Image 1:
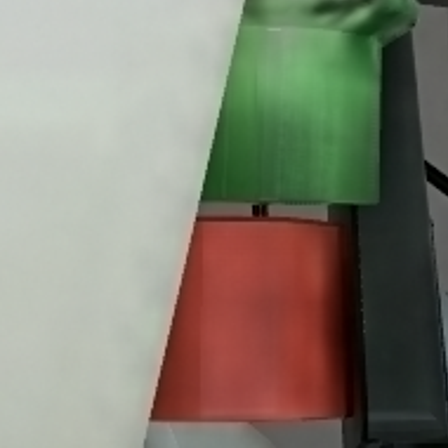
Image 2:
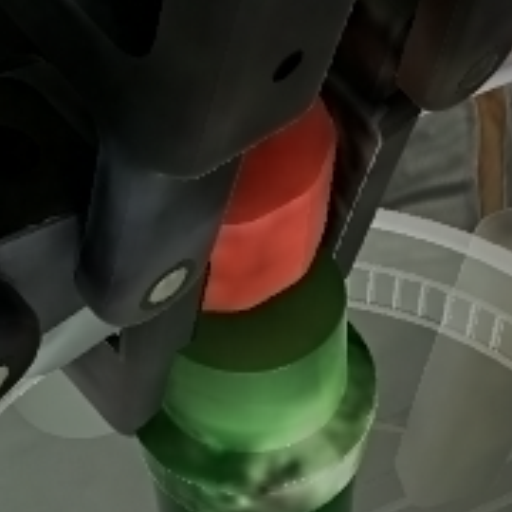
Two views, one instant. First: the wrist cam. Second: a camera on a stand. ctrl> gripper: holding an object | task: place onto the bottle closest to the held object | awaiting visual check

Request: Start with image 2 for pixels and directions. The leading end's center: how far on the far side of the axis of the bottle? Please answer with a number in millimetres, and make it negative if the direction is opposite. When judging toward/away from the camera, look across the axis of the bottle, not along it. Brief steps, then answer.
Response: Image 2: leading end at [209, 220], bottle at [245, 292]
Image 1: leading end at [227, 230], bottle at [259, 203]
Let g be the gap along the axis, d the offset away from image 2's camera, and s the offset to the right in image 2
s ≈ -3.3 mm
In image 2 it looks 7.7 mm out along the axis: 0.64 g + 0.77 d + 0.02 s = 7.7
In image 1 it looks 2.3 mm out along the axis: 1.0 g + 0.01 d - 0.01 s = 2.3
Solving: g = 2.2 mm, d = 8.3 mm
Answer: 8.3

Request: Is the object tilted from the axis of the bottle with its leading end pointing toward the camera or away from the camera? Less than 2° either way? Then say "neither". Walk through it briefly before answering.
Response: If it were straight, the object would be seen about 43° from end-on
It's seen about 38° from end-on
Its tail end leans 43 - 38 = 5° toward the camera, so its leading end points away from the camera
Answer: away

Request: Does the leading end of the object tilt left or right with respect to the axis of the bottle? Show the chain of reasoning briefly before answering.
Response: Leading end at [209, 220]
10 mm back along its center line: [211, 157]
If it were straight, that would be at [205, 150]
The difference has a component of 6.5 px right
At about 10.22 px/mm, that's 6.5 / 10.22 = 0.6 mm
Its tail end leans asin(0.6 / 10) = 3° that way, so its leading end points left
Answer: left
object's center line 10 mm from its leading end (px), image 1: [225, 356]
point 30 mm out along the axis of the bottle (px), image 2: [236, 63]
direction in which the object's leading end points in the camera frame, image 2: [0.01, 0.53, 0.85]
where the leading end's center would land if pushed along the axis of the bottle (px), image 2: [210, 234]
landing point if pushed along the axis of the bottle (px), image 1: [228, 204]

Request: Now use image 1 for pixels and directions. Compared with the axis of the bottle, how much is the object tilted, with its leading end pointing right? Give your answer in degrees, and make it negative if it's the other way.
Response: -1

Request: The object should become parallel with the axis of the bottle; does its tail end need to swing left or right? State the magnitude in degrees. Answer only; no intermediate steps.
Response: left, 1°
